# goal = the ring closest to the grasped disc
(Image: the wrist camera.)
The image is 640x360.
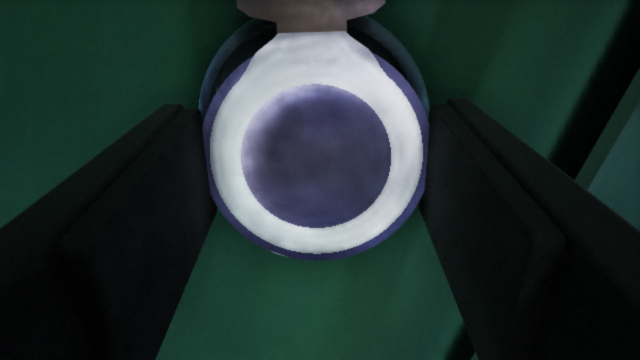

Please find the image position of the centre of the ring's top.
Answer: (312, 131)
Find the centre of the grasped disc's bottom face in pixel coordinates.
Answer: (315, 122)
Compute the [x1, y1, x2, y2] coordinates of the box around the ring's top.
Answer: [196, 5, 430, 231]
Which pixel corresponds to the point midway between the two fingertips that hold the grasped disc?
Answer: (316, 160)
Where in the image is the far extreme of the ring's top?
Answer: (288, 228)
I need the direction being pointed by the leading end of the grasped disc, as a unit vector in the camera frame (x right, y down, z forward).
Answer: [0.01, -0.35, 0.94]
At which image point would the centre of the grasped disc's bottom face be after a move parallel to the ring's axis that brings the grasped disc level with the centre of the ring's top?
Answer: (317, 111)
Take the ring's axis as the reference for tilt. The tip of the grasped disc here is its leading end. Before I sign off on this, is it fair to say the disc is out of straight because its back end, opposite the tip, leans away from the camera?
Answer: No
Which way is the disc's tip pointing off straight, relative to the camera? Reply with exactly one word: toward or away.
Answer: away
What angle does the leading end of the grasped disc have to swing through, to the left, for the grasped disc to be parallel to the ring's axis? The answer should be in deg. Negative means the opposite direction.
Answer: -1
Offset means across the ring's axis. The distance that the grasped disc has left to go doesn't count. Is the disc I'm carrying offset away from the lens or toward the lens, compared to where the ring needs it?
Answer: It's offset toward the lens.
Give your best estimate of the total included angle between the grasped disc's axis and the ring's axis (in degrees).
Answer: 5 degrees
